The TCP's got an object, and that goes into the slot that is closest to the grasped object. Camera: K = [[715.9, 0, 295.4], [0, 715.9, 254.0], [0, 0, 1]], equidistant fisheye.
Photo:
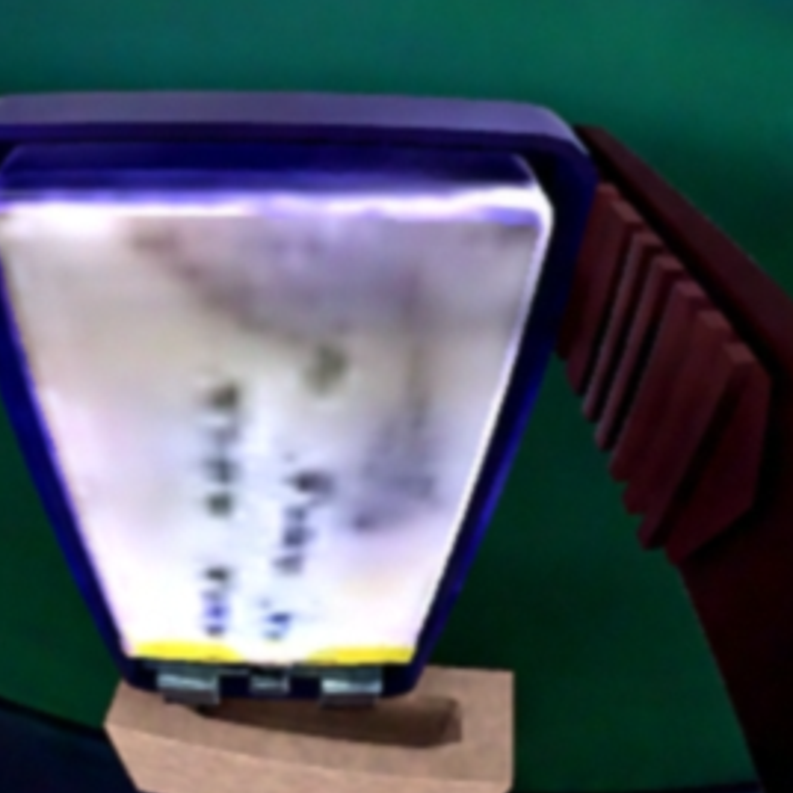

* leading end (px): (269, 686)
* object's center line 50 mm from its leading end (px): (267, 592)
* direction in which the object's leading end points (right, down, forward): [-0.02, 0.81, 0.58]
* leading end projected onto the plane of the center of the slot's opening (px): (269, 690)
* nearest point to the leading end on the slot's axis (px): (318, 705)

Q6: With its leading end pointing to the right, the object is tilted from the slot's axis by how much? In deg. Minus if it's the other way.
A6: -1

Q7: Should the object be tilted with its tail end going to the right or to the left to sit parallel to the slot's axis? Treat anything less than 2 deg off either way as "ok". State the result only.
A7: ok

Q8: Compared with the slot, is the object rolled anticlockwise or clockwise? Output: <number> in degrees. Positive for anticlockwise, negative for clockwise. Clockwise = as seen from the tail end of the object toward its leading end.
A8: 10

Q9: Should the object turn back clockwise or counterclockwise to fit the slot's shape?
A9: clockwise

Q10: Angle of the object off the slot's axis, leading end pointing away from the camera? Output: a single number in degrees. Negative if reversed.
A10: 6

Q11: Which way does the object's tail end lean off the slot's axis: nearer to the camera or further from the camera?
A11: nearer

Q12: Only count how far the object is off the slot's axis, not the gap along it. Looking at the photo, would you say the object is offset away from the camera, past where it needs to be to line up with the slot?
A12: Yes

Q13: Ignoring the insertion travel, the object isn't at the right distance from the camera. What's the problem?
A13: It's too far from the camera.
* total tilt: 6 deg
